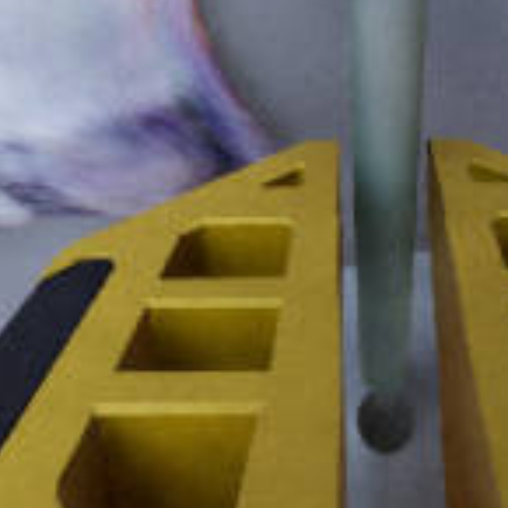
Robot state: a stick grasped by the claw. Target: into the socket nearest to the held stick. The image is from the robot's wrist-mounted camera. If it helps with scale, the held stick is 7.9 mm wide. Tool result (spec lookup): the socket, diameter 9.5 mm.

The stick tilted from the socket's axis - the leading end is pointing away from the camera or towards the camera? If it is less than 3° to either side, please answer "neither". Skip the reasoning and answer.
away
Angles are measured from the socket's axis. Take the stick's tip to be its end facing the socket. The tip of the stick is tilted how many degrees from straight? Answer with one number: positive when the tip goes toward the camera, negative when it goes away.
-4.0°
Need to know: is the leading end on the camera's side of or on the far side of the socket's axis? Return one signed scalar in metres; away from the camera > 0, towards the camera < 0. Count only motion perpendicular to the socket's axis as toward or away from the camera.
+0.0037
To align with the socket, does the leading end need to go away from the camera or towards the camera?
towards
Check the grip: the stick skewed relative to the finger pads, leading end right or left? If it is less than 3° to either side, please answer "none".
none
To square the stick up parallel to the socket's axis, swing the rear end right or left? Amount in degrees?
1.1° left
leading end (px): [383, 367]
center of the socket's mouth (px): [385, 419]
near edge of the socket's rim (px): [386, 455]
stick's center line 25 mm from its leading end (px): [384, 290]
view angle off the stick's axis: 21.3°
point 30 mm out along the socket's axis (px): [382, 319]
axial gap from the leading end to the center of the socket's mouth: 0.0089 m
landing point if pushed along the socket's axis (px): [384, 394]
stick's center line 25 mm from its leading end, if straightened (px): [380, 278]
